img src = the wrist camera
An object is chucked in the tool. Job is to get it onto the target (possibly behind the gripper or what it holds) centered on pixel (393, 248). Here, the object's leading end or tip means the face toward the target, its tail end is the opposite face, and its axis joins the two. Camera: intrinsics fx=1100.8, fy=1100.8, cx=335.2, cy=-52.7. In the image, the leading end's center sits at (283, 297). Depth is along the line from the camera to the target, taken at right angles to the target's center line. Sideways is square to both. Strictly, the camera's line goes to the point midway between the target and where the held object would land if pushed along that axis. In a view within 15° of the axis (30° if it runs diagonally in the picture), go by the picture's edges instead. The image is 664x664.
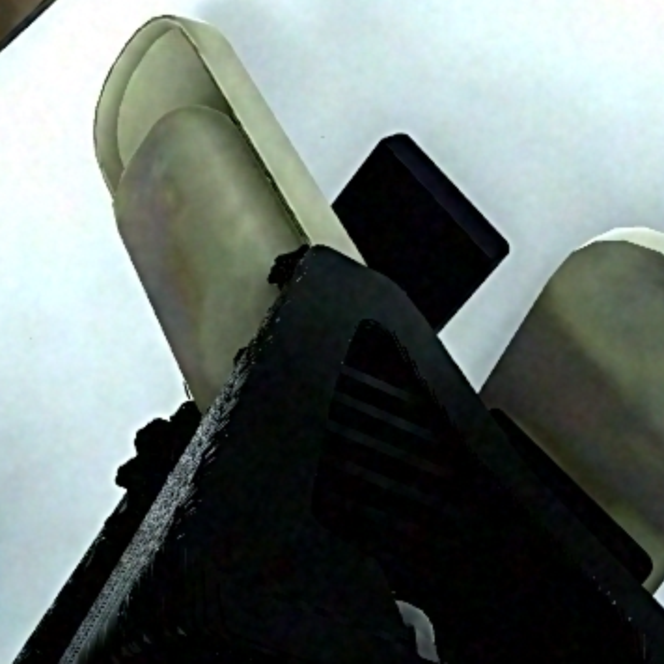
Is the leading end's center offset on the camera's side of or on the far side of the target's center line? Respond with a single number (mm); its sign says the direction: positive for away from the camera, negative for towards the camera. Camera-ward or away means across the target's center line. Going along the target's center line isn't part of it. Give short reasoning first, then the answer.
Leading end at (283, 297), target at (393, 248)
Gap along the axis ≈ 20.2 mm
Pushed straight on, it lands at (356, 262)
Its miss has a component of 38.9 px away from the camera
Scale that way ≈ 4.86 px/mm
Offset = 38.9 / 4.86 = 8.0 mm
Final answer: 8.0

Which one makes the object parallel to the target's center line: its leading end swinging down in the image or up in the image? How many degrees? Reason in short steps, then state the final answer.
Leading end at (283, 297)
10 mm back along its center line: (232, 300)
If it were straight, that would be at (240, 317)
The difference has a component of 19.0 px up in the image
At about 7.12 px/mm, that's 19.0 / 7.12 = 2.7 mm
Its tail end leans asin(2.7 / 10) = 16° that way, so its leading end points down in the image
Final answer: up, 16 degrees

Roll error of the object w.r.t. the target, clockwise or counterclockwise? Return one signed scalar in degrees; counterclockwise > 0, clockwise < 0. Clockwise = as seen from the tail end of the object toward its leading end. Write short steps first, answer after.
Across its leading end, its midline runs from (153, 59) to (479, 657)
Matched to the target, that would run from (156, 55) to (473, 662)
So it's rolled about 1° counterclockwise
Final answer: 1

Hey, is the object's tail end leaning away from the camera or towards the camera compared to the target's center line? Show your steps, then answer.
Leading end at (283, 297)
10 mm back along its center line: (232, 300)
If it were straight, that would be at (240, 317)
The difference has a component of 3.1 px away from the camera
At about 5.06 px/mm, that's 3.1 / 5.06 = 0.6 mm
Its tail end leans asin(0.6 / 10) = 3° that way, so its leading end points towards the camera
Final answer: away
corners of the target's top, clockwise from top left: (380, 134), (495, 260), (405, 362), (302, 237)
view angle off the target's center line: 36 degrees
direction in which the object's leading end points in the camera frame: [0.70, 0.17, 0.69]
